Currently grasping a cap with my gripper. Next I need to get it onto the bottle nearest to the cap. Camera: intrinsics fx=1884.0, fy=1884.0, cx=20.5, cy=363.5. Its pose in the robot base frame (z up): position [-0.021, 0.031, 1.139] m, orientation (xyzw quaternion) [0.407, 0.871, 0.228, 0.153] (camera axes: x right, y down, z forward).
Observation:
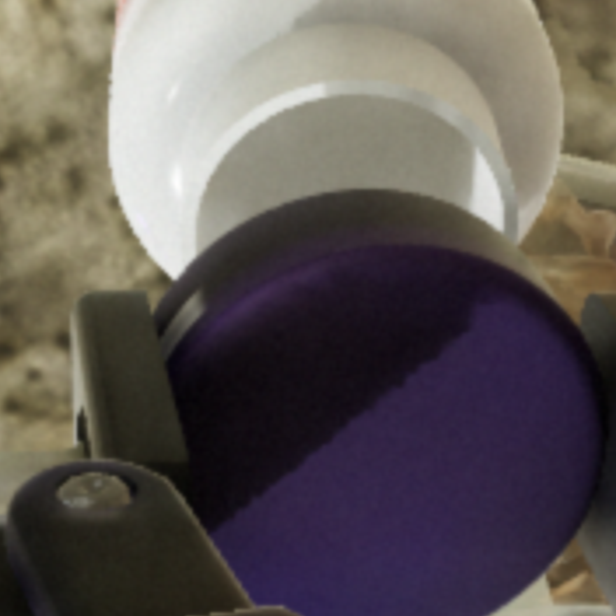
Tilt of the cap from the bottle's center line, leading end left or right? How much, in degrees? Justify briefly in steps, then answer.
Leading end at x=344, y=388
10 mm back along its center line: x=368, y=442
If it were straight, that would be at x=352, y=449
The difference has a component of 17.2 px right
At about 11.66 px/mm, that's 17.2 / 11.66 = 1.5 mm
Its rear end leans asin(1.5 / 10) = 9° that way, so its leading end points left
=> left, 9 degrees

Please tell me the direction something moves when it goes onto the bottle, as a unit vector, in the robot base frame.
[0.00, 0.00, -1.00]

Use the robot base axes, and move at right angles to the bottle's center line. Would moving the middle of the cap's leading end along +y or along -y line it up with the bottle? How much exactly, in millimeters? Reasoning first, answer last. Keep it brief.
Move right ≈ 2.1 mm, along [-0.77, 0.64, 0.00]
Move to the far side ≈ -2.8 mm, along [0.64, 0.77, 0.00]
y: 2.1 × 0.64 + -2.8 × 0.77 = -0.8 mm
=> -y, 0.8 mm

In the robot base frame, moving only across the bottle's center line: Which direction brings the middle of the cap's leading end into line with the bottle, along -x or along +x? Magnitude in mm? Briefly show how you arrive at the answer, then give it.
Move right ≈ 2.1 mm, along [-0.77, 0.64, 0.00]
Move to the far side ≈ -2.8 mm, along [0.64, 0.77, 0.00]
x: 2.1 × -0.77 + -2.8 × 0.64 = -3.4 mm
=> -x, 3.4 mm

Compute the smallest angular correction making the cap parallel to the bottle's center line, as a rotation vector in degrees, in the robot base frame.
[3, 8, 0]

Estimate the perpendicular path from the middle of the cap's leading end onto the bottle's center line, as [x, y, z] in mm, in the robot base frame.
[-3.4, -0.7, 0.0]

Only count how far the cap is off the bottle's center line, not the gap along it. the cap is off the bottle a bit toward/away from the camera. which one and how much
away, 2.8 mm

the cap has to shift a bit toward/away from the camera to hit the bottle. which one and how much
toward, 2.8 mm

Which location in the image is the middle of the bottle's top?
x=347, y=235

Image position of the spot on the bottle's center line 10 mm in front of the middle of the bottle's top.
x=354, y=283

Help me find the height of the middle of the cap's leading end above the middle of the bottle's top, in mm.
24.3 mm

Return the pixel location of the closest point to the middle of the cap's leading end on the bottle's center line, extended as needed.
x=365, y=360

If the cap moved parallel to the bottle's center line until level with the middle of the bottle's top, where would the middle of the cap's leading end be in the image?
x=329, y=262
